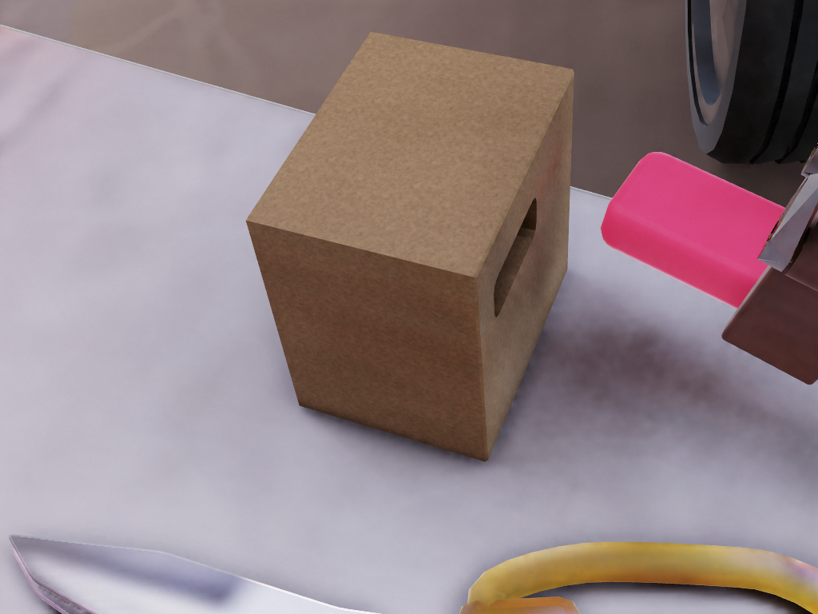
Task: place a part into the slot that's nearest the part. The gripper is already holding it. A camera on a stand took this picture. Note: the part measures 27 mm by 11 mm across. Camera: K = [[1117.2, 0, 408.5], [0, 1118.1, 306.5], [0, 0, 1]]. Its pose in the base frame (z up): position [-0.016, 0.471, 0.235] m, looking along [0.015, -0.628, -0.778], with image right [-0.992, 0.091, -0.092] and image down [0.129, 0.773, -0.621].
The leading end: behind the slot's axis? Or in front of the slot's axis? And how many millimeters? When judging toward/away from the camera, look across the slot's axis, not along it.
Behind, 15.3 mm
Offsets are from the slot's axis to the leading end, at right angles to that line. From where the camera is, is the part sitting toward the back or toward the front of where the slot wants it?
back
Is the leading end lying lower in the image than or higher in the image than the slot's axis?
Higher
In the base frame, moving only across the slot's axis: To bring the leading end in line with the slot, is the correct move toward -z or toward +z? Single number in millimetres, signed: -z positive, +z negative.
1.3
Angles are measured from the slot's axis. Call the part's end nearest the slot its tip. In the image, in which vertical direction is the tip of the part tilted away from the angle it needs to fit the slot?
Up
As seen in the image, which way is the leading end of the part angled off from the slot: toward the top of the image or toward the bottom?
top
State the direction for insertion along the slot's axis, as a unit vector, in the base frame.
[0.89, -0.46, 0.00]
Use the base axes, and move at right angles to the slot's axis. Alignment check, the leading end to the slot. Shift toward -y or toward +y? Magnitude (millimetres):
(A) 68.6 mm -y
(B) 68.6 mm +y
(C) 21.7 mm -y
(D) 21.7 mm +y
D
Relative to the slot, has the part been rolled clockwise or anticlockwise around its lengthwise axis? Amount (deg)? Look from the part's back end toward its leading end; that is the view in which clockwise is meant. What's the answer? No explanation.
Clockwise, 6°
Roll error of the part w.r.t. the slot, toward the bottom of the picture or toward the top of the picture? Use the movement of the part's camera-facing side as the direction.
Up
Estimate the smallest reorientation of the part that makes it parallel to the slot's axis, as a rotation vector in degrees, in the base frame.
[4, 8, 9]
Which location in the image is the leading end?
(621, 191)
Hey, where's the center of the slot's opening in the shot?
(516, 256)
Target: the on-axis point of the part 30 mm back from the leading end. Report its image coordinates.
(745, 249)
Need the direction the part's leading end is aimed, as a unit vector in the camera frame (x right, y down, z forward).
[-0.85, -0.45, 0.26]
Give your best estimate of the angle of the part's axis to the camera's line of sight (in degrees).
82°
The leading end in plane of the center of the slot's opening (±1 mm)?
No
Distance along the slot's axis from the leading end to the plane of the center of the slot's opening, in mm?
16.5 mm
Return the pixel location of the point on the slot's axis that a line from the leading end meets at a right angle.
(589, 274)
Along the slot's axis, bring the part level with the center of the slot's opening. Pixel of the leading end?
(550, 176)
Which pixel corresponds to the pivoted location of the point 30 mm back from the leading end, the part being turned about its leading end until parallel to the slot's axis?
(756, 220)
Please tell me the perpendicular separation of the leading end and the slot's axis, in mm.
24.5 mm
